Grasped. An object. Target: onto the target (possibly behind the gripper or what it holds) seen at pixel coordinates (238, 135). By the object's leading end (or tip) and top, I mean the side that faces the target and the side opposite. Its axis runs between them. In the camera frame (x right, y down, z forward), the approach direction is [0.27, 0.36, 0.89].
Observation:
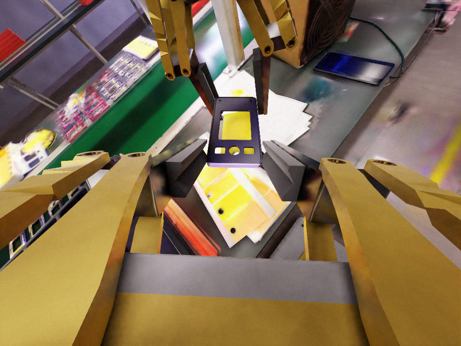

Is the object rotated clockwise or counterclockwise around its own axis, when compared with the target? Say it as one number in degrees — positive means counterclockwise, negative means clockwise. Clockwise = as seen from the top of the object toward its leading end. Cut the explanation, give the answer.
3

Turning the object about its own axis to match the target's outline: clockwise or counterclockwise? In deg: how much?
Clockwise, 3°

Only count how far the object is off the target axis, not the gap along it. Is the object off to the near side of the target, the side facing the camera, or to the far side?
near

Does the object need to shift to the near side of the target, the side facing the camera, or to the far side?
far

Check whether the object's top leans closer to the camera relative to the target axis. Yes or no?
No

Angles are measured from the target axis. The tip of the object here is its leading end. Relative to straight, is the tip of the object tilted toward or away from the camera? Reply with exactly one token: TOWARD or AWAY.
TOWARD

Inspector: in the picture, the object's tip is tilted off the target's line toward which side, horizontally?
Left
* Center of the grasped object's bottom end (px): [234, 129]
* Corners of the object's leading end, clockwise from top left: [215, 100], [255, 101], [261, 168], [206, 167]
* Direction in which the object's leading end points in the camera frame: [0.01, 0.49, 0.87]
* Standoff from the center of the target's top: 21 mm
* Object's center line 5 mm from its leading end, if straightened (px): [233, 126]
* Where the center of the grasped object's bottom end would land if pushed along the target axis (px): [238, 140]
